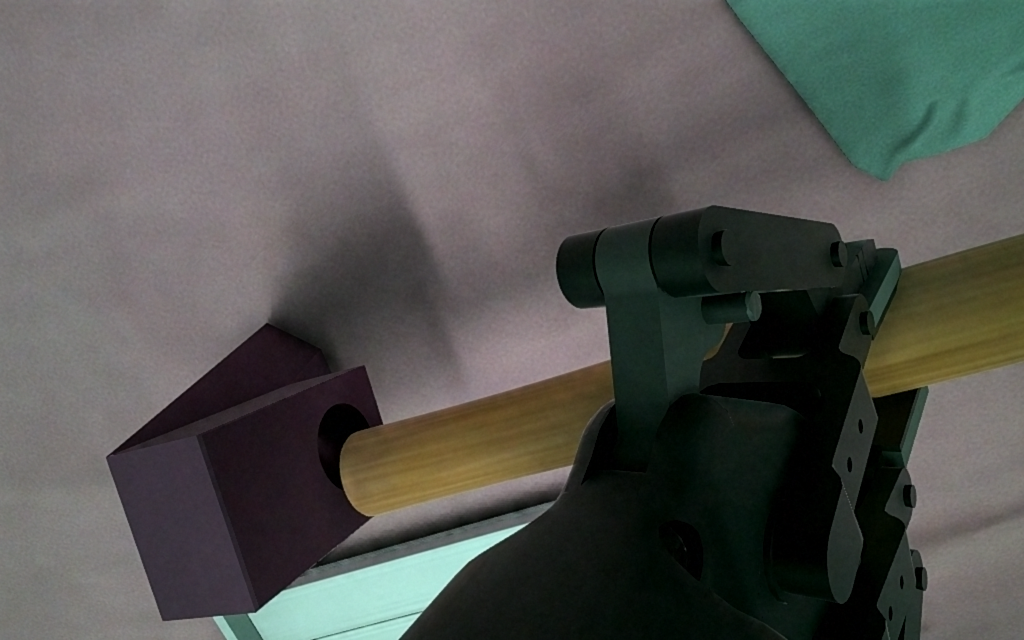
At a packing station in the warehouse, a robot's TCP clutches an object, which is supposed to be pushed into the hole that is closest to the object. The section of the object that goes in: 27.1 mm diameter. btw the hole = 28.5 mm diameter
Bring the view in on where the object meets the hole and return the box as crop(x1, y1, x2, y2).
crop(230, 200, 670, 640)
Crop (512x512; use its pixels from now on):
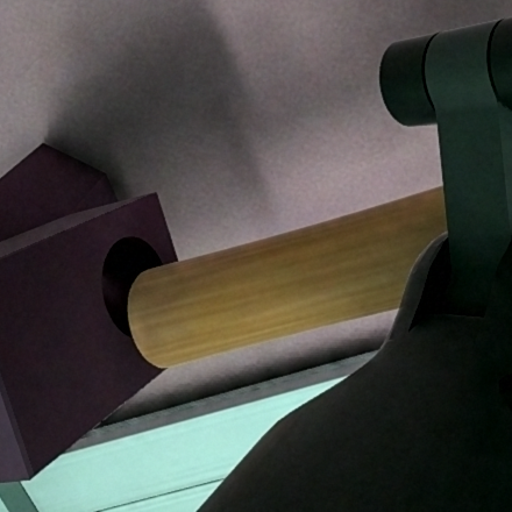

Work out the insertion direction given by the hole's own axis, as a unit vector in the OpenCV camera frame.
[-0.89, 0.24, 0.39]

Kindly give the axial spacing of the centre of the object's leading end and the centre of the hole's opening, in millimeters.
4.3

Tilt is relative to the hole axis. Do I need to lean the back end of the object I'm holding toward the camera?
Yes.

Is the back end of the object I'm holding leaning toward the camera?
No.

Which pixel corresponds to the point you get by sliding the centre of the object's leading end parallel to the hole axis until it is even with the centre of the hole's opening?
[141, 321]

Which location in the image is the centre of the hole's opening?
[136, 286]

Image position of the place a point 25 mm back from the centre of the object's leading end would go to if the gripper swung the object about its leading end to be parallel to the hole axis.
[230, 305]

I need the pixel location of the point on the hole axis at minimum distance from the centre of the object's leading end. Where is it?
[149, 284]

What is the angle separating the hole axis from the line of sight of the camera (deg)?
52

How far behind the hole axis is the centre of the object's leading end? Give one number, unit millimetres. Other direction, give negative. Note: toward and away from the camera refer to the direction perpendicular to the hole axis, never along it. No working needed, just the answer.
-0.3

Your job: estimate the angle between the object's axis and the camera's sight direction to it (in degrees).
58

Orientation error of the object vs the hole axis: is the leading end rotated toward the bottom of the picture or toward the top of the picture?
down

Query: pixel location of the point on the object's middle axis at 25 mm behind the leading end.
[234, 298]

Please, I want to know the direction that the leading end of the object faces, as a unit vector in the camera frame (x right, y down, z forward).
[-0.91, 0.29, 0.28]

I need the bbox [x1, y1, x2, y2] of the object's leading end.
[124, 271, 180, 369]

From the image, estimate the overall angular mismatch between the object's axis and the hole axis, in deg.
7

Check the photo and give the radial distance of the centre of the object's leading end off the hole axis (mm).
9.6
